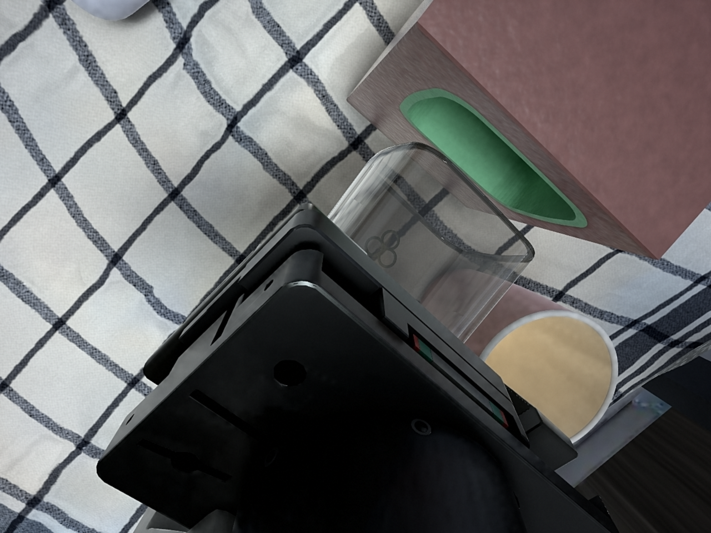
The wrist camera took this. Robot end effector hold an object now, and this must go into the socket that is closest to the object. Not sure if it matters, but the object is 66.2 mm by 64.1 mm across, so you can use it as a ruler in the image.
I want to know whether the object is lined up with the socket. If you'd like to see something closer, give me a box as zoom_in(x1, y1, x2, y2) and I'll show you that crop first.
zoom_in(300, 10, 650, 360)
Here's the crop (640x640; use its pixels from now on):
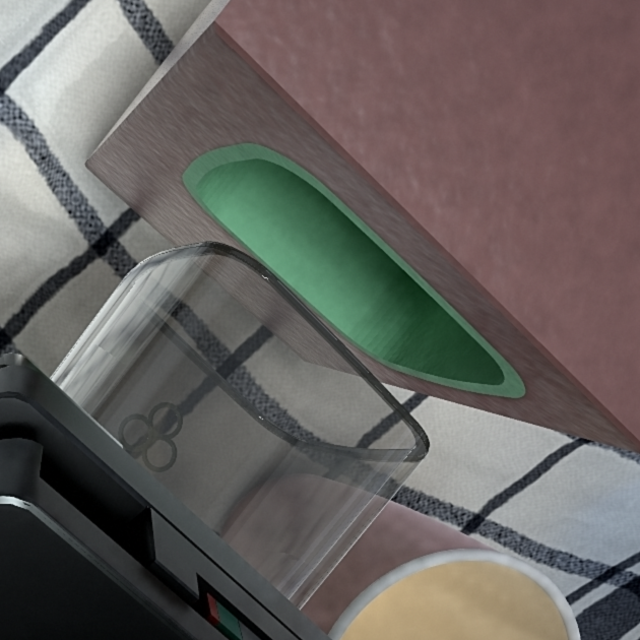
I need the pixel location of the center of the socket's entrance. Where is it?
(334,277)
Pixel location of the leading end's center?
(265,358)
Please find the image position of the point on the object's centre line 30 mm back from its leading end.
(181,466)
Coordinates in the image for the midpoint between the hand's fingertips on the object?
(121,509)
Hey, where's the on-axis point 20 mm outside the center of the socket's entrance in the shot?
(274,350)
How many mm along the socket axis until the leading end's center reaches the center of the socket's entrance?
23 mm
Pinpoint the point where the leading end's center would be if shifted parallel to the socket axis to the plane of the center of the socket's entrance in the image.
(333,275)
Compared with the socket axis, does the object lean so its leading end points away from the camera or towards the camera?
away
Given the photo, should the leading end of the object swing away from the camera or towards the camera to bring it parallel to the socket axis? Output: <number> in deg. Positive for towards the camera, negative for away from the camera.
12
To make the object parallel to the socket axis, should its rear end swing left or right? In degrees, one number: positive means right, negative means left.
-2
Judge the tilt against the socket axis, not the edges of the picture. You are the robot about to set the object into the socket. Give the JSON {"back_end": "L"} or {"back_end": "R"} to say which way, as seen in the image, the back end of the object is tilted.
{"back_end": "R"}
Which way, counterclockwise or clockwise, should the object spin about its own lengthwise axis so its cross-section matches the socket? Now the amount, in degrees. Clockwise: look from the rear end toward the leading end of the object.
counterclockwise, 3°
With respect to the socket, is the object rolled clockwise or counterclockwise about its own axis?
clockwise
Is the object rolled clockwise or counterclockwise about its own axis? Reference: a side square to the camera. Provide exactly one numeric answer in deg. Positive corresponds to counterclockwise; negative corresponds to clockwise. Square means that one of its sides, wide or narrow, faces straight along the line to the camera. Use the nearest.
-21
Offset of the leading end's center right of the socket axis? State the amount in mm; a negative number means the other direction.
0
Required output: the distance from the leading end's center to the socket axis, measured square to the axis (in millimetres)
1 mm
